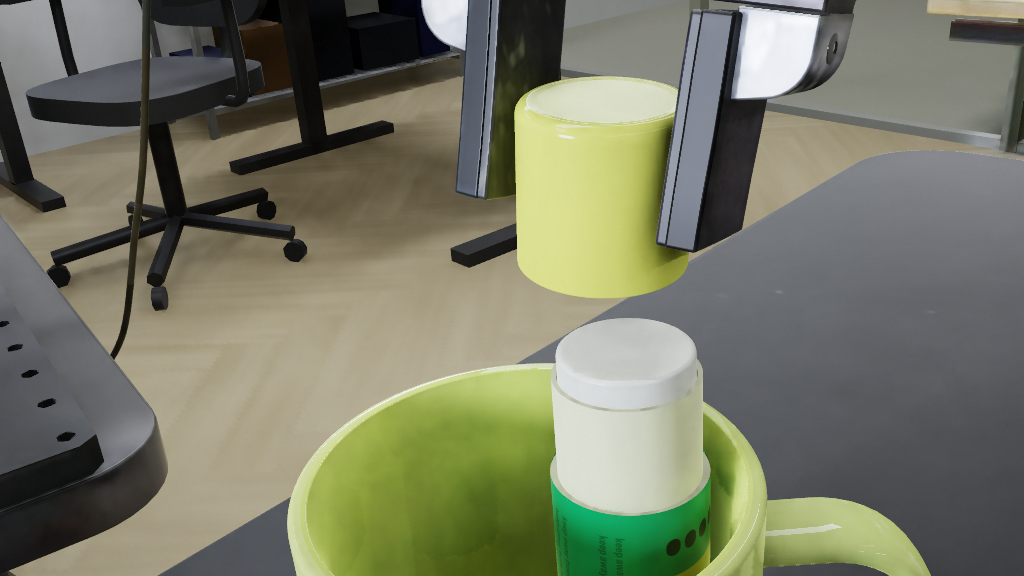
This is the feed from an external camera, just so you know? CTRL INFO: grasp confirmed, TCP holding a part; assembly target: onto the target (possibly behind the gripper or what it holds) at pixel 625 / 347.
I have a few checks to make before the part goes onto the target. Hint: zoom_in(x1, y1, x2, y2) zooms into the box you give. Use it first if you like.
zoom_in(440, 10, 960, 530)
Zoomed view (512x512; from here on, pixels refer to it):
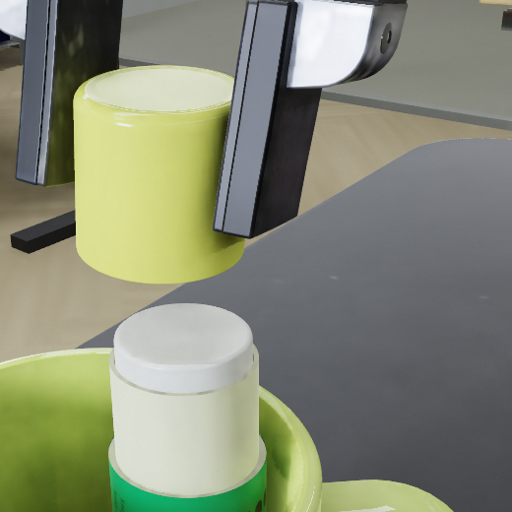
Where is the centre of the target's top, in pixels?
(182, 332)
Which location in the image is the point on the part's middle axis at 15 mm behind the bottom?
(161, 168)
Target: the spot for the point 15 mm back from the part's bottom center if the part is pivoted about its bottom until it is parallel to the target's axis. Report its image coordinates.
(156, 166)
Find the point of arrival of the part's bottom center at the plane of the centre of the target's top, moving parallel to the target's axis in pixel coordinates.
(162, 307)
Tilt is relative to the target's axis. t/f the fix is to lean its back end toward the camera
false
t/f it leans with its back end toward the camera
true
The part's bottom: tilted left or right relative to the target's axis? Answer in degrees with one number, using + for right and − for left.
-2.9
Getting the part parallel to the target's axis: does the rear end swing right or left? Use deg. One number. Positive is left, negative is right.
2.9
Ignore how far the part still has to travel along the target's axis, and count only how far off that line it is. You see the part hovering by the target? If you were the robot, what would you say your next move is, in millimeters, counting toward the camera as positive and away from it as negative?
+10.0 mm
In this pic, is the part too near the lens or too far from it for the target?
Too far
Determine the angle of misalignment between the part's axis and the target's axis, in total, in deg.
4.6
